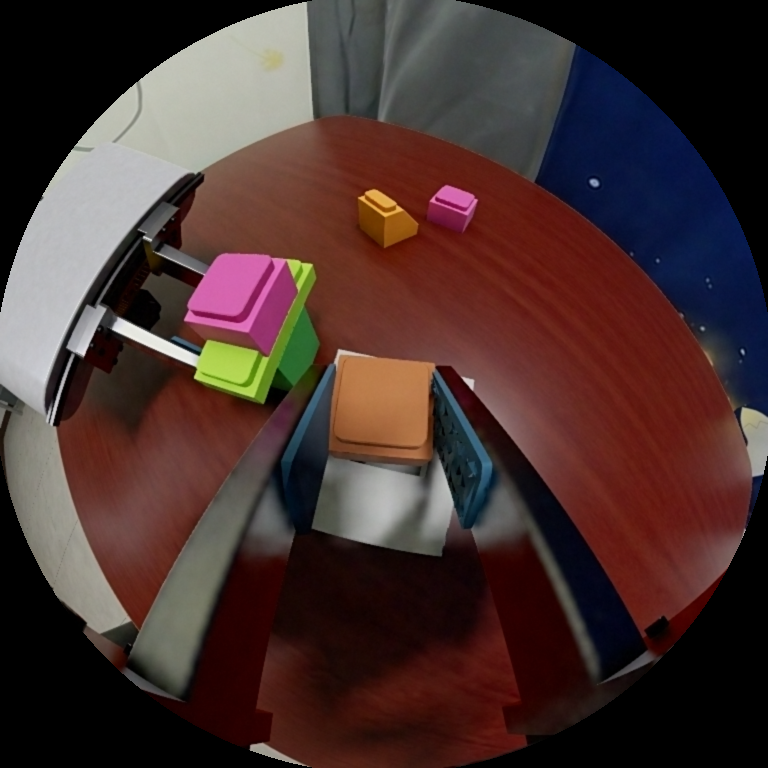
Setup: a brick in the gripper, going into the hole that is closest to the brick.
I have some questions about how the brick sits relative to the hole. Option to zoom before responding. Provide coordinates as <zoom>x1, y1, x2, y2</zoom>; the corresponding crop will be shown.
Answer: <zoom>230, 340, 480, 590</zoom>
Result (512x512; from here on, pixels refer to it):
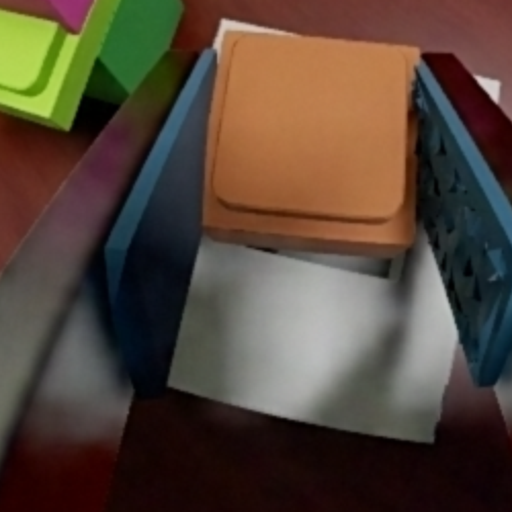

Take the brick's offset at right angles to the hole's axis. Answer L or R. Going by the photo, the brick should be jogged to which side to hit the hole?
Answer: R

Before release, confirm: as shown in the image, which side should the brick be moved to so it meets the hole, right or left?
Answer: Right

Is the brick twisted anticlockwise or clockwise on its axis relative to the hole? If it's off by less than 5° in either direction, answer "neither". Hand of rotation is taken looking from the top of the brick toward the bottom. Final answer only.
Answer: anticlockwise

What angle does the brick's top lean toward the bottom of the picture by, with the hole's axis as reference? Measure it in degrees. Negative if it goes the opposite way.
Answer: -3.7

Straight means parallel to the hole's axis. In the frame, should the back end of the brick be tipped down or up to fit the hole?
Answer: down

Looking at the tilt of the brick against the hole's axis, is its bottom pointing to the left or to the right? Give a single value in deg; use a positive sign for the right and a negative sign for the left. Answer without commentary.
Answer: -0.3

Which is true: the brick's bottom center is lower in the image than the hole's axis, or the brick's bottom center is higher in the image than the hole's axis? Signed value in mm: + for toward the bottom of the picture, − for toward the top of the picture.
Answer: -0.3

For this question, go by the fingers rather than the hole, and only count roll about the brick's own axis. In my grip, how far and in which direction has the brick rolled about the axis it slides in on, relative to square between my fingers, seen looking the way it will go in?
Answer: 5.3° clockwise

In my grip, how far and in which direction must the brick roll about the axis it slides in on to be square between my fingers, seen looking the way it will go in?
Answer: 5.3° counterclockwise

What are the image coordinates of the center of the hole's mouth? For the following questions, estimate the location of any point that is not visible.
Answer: (326, 169)

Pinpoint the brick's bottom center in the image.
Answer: (310, 165)

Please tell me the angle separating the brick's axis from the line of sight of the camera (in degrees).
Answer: 15.3°

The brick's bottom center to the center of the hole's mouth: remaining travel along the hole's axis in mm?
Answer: Can't tell exactly when looking along the axis: about 0 to 9 mm. A side view would help.

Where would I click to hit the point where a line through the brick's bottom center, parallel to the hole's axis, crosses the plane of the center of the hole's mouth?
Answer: (310, 167)

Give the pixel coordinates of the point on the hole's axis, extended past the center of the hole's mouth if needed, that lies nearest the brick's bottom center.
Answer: (326, 166)
